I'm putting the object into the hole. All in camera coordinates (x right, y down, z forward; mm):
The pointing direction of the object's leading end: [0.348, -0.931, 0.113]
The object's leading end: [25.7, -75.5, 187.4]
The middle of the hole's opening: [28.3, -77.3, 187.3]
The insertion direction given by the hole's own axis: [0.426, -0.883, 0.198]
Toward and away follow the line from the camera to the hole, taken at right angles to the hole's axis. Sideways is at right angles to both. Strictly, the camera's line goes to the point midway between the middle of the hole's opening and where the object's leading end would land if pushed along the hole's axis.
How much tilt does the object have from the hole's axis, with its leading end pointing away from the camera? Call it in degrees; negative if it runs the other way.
-5

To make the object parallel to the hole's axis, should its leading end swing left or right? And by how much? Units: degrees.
5 deg right

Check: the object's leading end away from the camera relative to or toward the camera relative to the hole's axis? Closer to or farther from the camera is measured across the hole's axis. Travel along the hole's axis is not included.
away

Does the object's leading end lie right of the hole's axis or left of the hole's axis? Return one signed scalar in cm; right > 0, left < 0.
-0.2
